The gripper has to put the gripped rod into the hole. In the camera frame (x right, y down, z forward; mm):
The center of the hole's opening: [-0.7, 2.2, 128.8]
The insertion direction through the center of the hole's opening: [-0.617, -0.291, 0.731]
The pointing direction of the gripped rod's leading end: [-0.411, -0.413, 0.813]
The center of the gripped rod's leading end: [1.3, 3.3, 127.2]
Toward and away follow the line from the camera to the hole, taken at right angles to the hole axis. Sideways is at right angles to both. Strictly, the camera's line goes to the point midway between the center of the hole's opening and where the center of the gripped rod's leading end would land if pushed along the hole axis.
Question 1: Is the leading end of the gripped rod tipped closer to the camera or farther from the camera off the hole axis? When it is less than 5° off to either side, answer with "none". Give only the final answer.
Farther
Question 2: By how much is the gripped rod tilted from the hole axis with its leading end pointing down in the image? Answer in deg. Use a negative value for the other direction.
-11.6
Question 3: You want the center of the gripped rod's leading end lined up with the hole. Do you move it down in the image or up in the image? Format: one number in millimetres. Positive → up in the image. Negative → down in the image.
0.1
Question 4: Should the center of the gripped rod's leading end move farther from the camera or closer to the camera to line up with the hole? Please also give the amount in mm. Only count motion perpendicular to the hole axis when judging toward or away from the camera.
Closer, 0.5 mm
